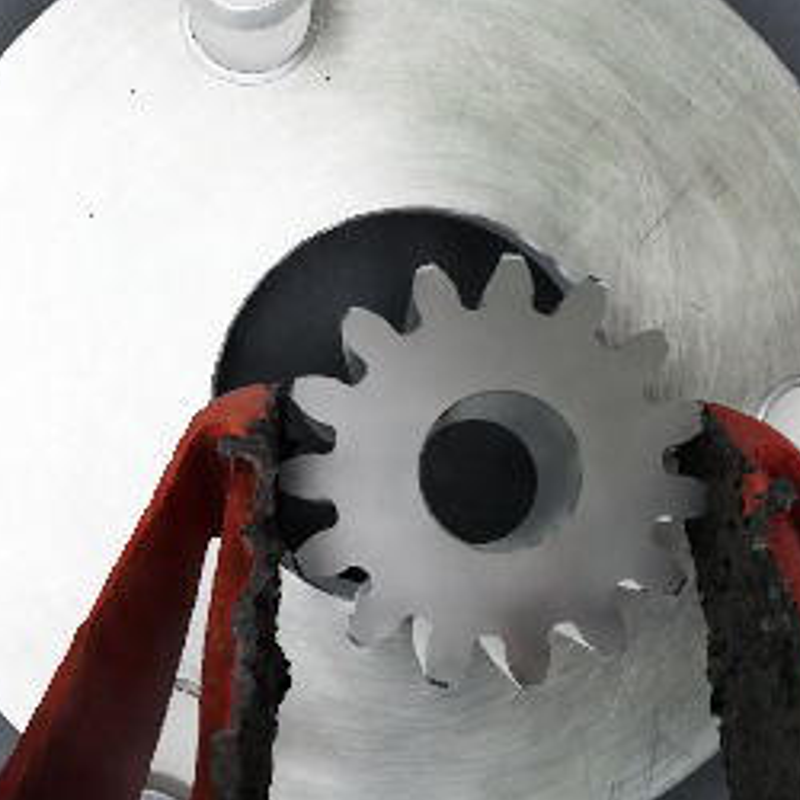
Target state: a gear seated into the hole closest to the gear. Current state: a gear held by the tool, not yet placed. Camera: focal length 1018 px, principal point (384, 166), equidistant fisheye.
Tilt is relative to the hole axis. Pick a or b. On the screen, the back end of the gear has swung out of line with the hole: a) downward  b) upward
b

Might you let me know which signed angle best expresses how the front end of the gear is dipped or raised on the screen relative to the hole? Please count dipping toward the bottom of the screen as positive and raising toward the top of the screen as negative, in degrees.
+15.1°

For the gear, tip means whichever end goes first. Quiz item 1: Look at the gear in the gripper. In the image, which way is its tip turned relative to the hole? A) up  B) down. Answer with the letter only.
B

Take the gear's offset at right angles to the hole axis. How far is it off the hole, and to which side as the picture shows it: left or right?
5.4 mm to the right

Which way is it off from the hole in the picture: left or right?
Right

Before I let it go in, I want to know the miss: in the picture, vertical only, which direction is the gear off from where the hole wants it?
Down

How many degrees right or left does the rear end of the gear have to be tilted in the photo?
5.5° right.

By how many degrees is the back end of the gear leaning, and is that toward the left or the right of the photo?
5.5°, toward the left.

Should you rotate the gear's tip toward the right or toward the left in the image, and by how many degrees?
Toward the left, 5.5°
